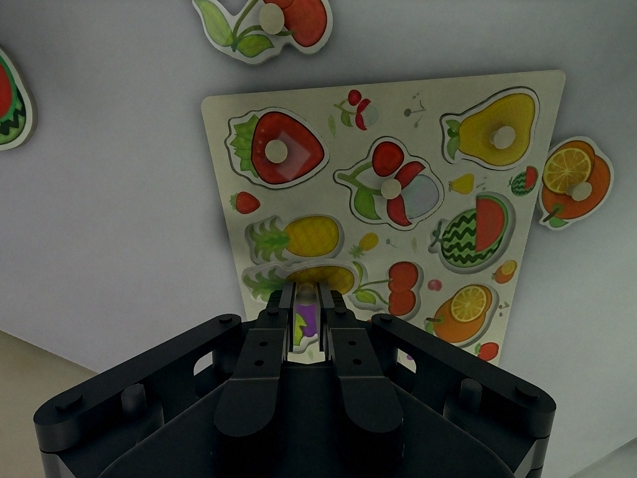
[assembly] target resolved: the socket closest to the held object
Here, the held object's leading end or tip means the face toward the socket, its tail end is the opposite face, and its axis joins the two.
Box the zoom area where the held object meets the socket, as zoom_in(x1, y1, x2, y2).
zoom_in(200, 170, 390, 360)
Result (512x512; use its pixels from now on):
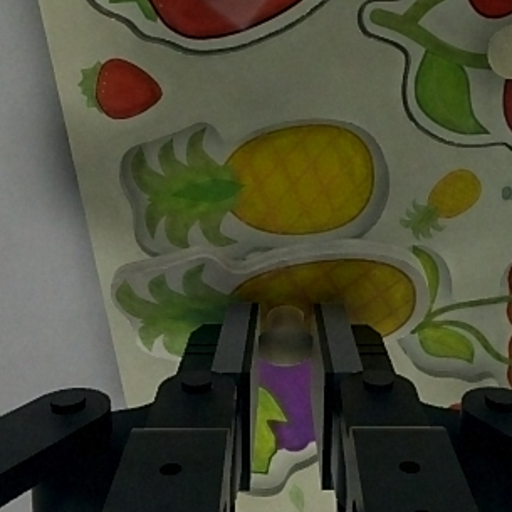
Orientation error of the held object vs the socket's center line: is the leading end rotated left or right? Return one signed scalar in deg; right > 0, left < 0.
1
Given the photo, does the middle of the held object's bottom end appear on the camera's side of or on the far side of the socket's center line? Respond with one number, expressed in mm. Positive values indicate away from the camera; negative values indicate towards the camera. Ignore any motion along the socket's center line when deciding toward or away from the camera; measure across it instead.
9.8
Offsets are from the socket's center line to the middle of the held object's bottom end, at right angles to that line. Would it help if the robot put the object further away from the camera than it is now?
No
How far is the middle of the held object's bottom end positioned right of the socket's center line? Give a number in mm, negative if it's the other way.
4.1
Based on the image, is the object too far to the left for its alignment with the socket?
No
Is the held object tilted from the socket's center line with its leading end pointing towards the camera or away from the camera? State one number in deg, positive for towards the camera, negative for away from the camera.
23
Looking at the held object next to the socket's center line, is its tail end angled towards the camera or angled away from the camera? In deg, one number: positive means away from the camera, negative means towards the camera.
23
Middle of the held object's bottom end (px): (274, 295)
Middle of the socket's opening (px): (258, 194)
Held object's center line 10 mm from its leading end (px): (274, 333)
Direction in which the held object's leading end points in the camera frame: [-0.03, -0.70, 0.71]
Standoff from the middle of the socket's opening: 35.9 mm
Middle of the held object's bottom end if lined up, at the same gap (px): (256, 256)
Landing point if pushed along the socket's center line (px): (273, 228)
